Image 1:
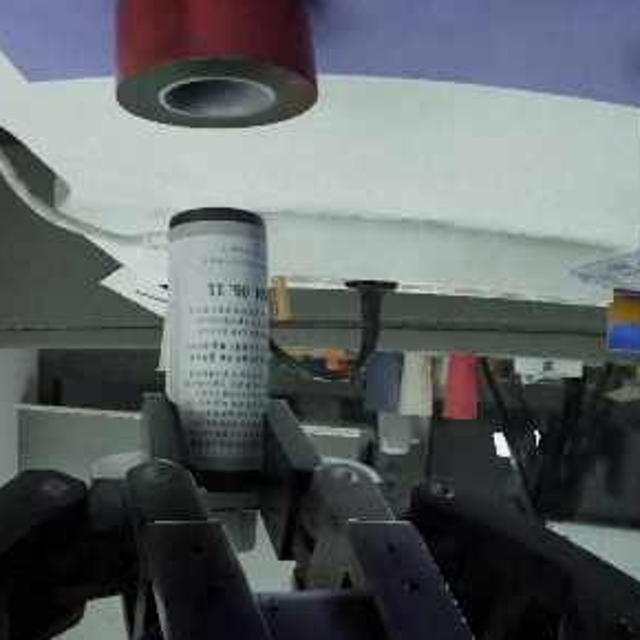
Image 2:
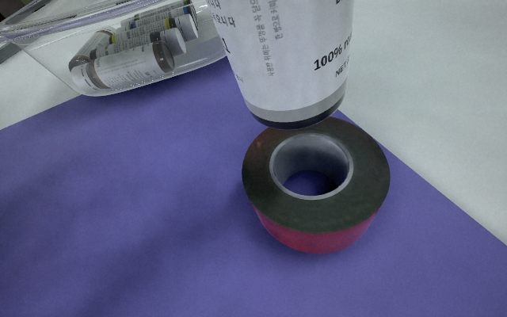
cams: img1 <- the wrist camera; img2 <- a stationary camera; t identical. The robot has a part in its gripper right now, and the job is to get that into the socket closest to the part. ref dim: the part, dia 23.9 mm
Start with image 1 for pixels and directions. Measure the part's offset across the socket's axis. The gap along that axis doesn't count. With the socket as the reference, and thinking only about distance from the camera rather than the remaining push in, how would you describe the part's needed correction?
Further from the camera
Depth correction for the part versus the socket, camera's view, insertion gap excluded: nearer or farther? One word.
farther
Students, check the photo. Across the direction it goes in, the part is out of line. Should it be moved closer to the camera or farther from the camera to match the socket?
Farther
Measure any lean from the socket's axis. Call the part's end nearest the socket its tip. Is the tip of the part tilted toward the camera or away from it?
away
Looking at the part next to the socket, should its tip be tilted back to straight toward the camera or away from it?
Its tip should be tilted back toward the camera.
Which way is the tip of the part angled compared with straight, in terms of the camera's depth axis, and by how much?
Away from the camera, 5°
